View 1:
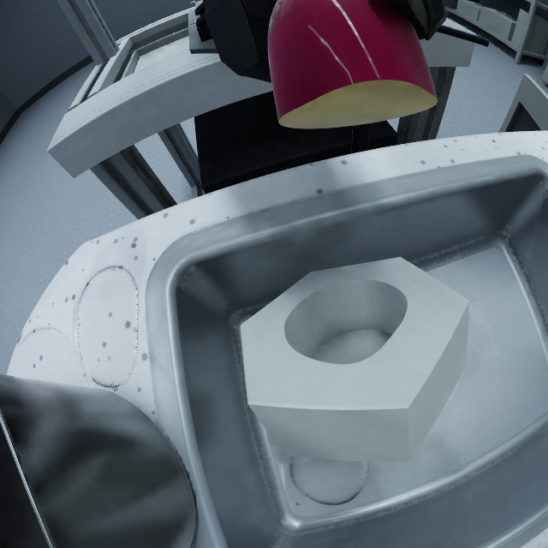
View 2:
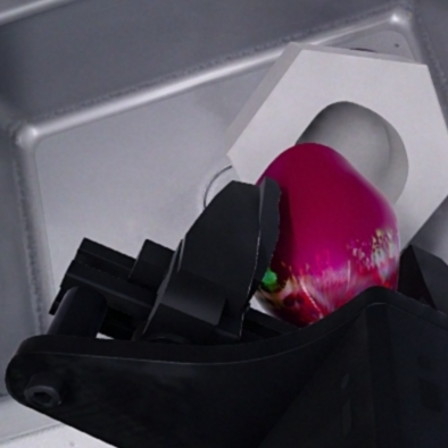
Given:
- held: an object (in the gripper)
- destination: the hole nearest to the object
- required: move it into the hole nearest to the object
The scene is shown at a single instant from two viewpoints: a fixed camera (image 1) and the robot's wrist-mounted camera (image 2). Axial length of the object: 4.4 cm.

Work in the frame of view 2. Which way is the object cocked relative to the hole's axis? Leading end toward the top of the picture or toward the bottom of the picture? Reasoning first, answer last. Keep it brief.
Leading end at [317, 220]
30 mm back along its center line: [320, 285]
If it were straight, that would be at [339, 264]
The difference has a component of 21.0 px toward the bottom of the picture
At about 4.14 px/mm, that's 21.0 / 4.14 = 5.1 mm
Its back end leans asin(5.1 / 30) = 10° that way, so its leading end points toward the top of the picture
Answer: up
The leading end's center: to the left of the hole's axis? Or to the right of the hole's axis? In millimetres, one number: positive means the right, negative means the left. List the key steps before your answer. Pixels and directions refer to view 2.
Leading end at [317, 220], hole at [348, 167]
Gap along the axis ≈ 59.9 mm
Pushed straight in, it lands at [289, 164]
Its miss has a component of 59.4 px to the left
Scale that way ≈ 2.87 px/mm
Offset = 59.4 / 2.87 = 20.7 mm
Answer: -20.7
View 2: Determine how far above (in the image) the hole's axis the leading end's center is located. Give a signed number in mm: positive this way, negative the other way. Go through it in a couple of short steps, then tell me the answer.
Leading end at [317, 220], hole at [348, 167]
Gap along the axis ≈ 59.9 mm
Pushed straight in, it lands at [289, 164]
Its miss has a component of 4.9 px toward the top of the picture
Scale that way ≈ 2.85 px/mm
Offset = 4.9 / 2.85 = 1.7 mm
Answer: 1.7
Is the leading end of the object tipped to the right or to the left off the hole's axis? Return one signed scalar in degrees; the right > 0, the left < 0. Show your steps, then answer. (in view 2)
Leading end at [317, 220]
30 mm back along its center line: [320, 285]
If it were straight, that would be at [339, 264]
The difference has a component of 18.6 px to the left
At about 4.47 px/mm, that's 18.6 / 4.47 = 4.2 mm
Its back end leans asin(4.2 / 30) = 8° that way, so its leading end points to the right
Answer: 8
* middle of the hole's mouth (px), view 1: [343, 315]
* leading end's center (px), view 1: [357, 109]
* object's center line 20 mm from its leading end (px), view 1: [340, 41]
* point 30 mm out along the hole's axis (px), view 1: [318, 233]
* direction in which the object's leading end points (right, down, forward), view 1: [0.18, 0.94, 0.29]
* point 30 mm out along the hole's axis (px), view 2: [368, 191]
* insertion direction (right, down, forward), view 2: [-0.14, -0.39, 0.91]
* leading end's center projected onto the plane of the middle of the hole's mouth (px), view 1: [404, 306]
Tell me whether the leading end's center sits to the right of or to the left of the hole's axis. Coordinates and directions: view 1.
right
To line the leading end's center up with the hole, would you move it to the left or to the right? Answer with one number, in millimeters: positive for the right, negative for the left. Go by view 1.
-20.6
